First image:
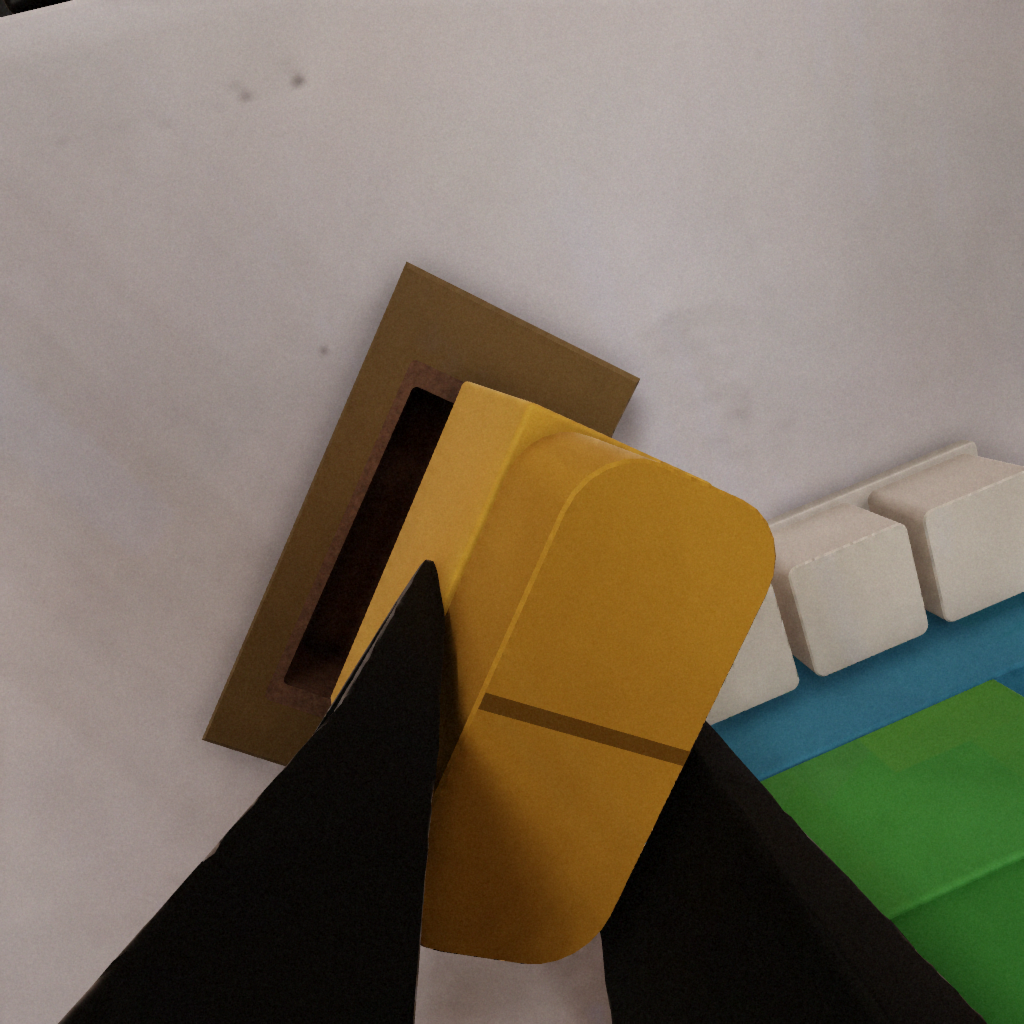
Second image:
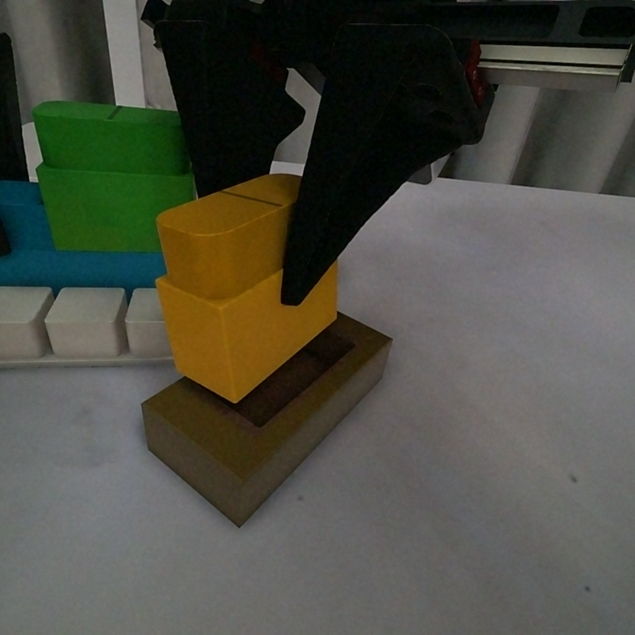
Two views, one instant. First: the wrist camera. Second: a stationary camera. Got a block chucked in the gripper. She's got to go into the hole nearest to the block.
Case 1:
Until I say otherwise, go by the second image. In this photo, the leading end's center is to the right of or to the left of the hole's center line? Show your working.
Leading end at x=263, y=342, hole at x=283, y=363
Gap along the axis ≈ 10.8 mm
Pushed straight in, it lands at x=261, y=363
Its miss has a component of 21.7 px left
Scale that way ≈ 2.47 px/mm
Offset = 21.7 / 2.47 = 8.8 mm
Final answer: Left
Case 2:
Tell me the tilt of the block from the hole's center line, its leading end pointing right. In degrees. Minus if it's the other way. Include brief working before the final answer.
Leading end at x=263, y=342
50 mm back along its center line: x=251, y=220
If it were straight, that would be at x=271, y=223
The difference has a component of 19.6 px left
At about 3.09 px/mm, that's 19.6 / 3.09 = 6.3 mm
Its back end leans asin(6.3 / 50) = 7° that way, so its leading end points right
Final answer: 7
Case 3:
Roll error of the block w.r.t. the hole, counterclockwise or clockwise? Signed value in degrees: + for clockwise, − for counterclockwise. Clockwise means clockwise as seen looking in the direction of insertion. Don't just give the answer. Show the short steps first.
Across its leading end, its midline runs from x=235, y=330 to x=293, y=356
Matched to the hole, that would run from x=236, y=329 to x=292, y=356
So it's rolled about 1° counterclockwise
Final answer: -1
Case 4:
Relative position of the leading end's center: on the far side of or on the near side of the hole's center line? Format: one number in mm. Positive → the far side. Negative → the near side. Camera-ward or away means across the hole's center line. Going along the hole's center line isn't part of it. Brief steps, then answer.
The second image: leading end at x=263, y=342, hole at x=283, y=363
The first image: leading end at x=470, y=570, hole at x=422, y=569
Let g be the gap along the axis, d the offset away from the second image's camera, and s the offset to the right in the second image
s ≈ -8.8 mm
In the second image it looks 7.2 mm out along the axis: 0.75 g + 0.66 d + 0.02 s = 7.2
In the first image it looks 1.2 mm out along the axis: 0.31 g + 0.94 d + 0.13 s = 1.2
Solving: g = 10.8 mm, d = -1.1 mm
Final answer: -1.1
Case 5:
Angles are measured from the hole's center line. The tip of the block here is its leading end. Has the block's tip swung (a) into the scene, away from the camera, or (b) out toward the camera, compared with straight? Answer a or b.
b
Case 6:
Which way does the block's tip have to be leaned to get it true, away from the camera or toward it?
Away
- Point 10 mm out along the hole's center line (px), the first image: x=424, y=586
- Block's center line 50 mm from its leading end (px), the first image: x=565, y=699
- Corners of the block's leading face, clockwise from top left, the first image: x=463, y=379, x=608, y=444, x=476, y=739, x=328, y=700
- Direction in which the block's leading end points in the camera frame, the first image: [-0.28, -0.23, 0.93]
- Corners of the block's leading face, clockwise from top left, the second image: x=175, y=371, x=283, y=297, x=337, y=318, x=235, y=404
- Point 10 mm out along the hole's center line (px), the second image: x=285, y=344
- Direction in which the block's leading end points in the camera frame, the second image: [0.01, 0.83, 0.56]
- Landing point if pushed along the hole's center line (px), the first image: x=464, y=553
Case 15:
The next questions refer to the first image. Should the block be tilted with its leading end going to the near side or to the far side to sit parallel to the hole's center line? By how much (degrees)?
Far side, 1°
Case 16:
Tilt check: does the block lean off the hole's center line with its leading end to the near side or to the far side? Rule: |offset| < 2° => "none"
none
